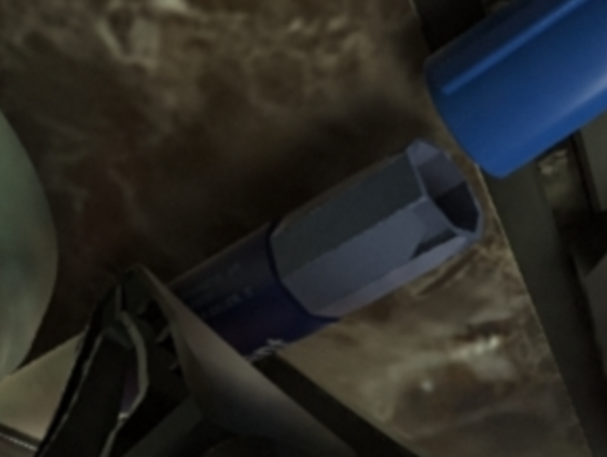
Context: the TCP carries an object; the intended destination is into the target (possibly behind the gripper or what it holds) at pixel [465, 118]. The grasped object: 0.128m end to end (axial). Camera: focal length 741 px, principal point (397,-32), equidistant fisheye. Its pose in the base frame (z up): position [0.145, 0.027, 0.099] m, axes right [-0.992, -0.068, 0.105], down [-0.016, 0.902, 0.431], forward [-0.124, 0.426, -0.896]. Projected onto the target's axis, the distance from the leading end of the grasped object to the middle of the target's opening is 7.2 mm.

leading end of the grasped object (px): (447,186)
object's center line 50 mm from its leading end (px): (219,316)
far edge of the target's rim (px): (480,110)
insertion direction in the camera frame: [0.78, -0.58, -0.23]
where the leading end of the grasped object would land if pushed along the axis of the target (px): (487,161)

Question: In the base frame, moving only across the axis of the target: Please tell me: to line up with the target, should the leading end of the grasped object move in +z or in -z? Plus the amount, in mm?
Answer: -z, 6.4 mm

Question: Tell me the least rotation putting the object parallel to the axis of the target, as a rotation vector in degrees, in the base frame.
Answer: [1, -1, -1]

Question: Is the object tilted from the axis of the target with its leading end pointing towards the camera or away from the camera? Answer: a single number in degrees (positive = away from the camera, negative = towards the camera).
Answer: -2

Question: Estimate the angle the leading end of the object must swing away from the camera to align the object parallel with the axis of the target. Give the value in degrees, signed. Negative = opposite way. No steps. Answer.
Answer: 2

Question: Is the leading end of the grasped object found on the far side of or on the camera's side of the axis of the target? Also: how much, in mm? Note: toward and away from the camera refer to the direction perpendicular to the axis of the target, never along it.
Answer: camera's side, 2.4 mm

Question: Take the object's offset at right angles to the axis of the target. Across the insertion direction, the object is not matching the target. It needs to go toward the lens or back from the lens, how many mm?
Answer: Back from the lens, 2.4 mm.

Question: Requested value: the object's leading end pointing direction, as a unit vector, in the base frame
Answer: [-0.72, -0.69, 0.06]
